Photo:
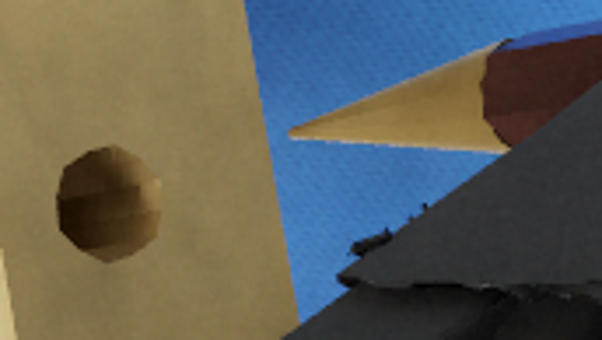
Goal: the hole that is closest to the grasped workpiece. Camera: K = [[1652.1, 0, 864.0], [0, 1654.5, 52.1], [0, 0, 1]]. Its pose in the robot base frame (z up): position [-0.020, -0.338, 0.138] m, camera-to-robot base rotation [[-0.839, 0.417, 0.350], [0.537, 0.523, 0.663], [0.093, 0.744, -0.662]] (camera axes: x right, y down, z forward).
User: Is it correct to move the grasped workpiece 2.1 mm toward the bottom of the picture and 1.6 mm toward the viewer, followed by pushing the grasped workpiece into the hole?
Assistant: Yes. It's already straight, so go ahead.
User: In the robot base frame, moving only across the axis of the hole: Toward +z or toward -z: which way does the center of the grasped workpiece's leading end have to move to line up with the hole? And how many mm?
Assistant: +z, 2.5 mm
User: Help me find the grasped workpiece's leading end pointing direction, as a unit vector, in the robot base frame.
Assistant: [0.94, -0.04, -0.33]
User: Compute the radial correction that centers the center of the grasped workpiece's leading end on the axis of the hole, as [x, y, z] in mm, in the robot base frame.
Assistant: [0.8, 0.1, 2.5]
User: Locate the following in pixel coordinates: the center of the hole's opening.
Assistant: (110, 203)
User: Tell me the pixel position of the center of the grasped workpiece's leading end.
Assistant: (291, 133)
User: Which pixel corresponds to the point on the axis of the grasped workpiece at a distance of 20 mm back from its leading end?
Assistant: (524, 95)
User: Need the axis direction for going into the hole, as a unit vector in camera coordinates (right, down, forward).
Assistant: [-0.83, 0.16, 0.54]
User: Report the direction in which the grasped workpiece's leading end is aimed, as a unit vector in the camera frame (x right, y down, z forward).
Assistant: [-0.84, 0.13, 0.52]
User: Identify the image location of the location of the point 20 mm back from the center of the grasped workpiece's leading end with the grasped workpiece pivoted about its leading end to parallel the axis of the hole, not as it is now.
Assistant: (517, 84)
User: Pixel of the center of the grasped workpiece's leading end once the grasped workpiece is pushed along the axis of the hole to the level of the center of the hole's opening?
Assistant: (125, 168)
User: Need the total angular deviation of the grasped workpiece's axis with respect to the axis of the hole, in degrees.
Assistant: 2 degrees
